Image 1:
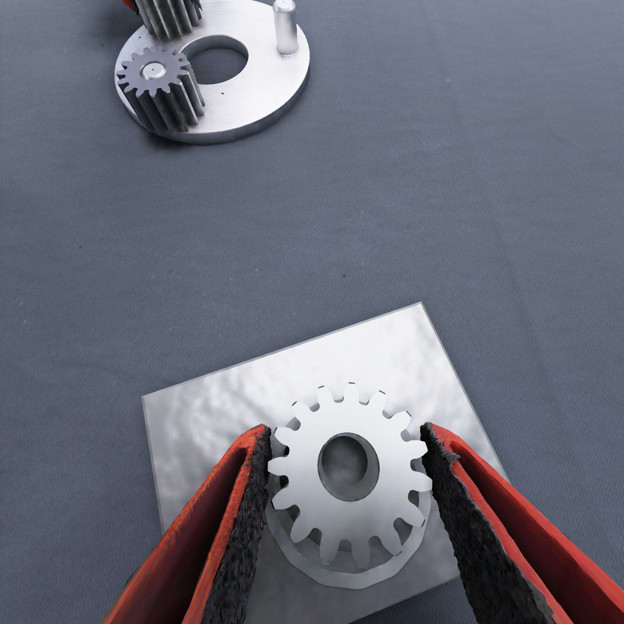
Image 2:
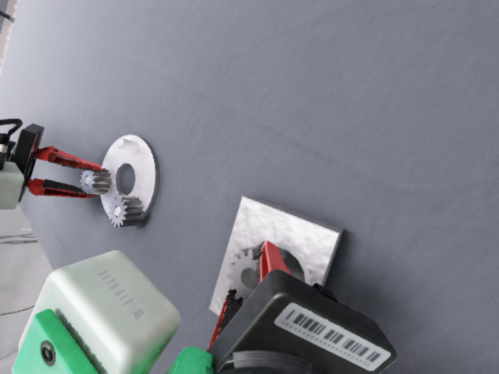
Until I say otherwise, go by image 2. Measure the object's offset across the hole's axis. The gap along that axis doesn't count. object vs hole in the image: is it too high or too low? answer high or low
high

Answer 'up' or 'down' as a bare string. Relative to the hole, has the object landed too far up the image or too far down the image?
up

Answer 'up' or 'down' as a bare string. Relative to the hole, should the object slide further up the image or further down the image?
down

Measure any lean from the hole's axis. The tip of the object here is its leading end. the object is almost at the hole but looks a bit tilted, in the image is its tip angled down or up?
its tip is angled down.

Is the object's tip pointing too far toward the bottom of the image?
Yes

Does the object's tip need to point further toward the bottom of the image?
No

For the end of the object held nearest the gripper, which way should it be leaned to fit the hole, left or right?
right

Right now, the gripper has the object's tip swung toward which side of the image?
Right

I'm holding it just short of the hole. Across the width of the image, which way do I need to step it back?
To the right.

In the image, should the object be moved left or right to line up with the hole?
Right
